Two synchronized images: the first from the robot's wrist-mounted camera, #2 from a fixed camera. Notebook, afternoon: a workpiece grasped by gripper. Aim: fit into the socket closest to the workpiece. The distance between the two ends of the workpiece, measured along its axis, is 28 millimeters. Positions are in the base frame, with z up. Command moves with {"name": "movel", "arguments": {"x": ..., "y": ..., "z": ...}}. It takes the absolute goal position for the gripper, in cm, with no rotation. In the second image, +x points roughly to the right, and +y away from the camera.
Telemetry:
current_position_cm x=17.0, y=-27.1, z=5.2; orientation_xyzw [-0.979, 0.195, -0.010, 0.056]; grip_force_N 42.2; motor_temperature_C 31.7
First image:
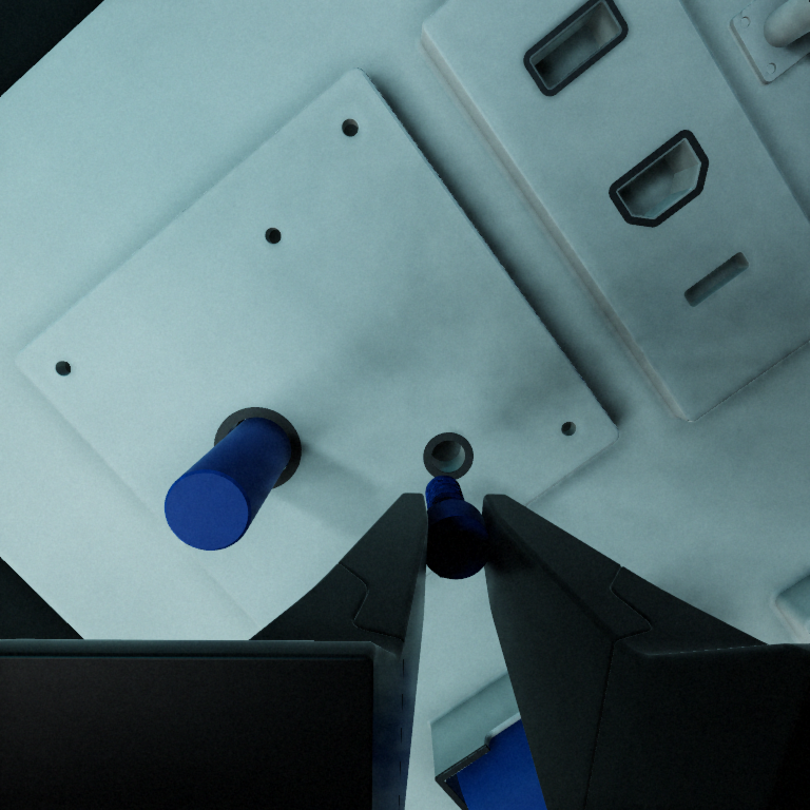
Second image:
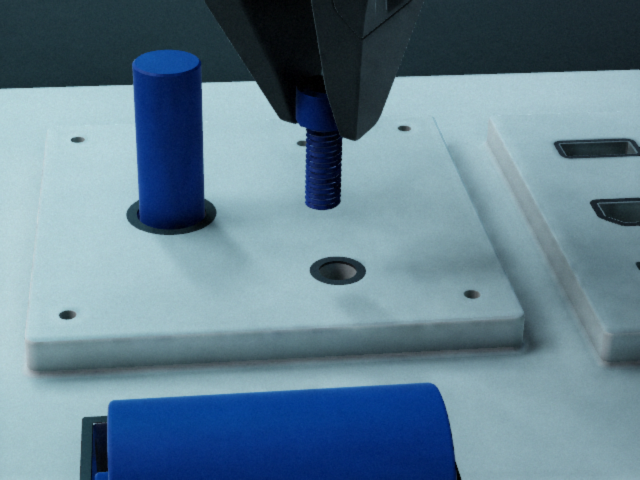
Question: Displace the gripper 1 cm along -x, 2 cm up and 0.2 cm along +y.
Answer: {"name": "movel", "arguments": {"x": 16.0, "y": -26.9, "z": 7.2}}
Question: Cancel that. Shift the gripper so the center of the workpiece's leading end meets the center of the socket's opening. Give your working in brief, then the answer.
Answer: Now at x=17.0, y=-27.1, z=5.2
Move by x=0.4, y=0.1, z=-1.8
x: 17.0 + 0.4 = 17.4
y: -27.1 + 0.1 = -27.0
z: 5.2 - 1.8 = 3.4
Answer: {"name": "movel", "arguments": {"x": 17.4, "y": -27.0, "z": 3.4}}
